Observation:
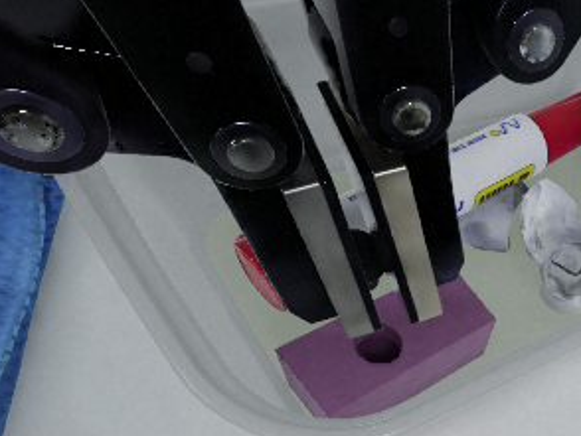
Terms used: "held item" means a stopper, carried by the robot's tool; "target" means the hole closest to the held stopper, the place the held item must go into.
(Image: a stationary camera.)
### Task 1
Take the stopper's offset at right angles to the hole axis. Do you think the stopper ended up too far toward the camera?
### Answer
No

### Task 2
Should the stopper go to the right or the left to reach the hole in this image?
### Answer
The right

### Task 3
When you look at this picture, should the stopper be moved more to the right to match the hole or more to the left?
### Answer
right

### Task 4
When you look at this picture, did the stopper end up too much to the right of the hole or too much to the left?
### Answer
left

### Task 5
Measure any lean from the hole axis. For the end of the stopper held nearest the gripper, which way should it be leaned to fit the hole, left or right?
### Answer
right

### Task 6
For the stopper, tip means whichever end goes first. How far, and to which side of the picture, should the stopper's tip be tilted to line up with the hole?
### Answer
5° to the left

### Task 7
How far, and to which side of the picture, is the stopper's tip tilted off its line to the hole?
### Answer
5° to the right
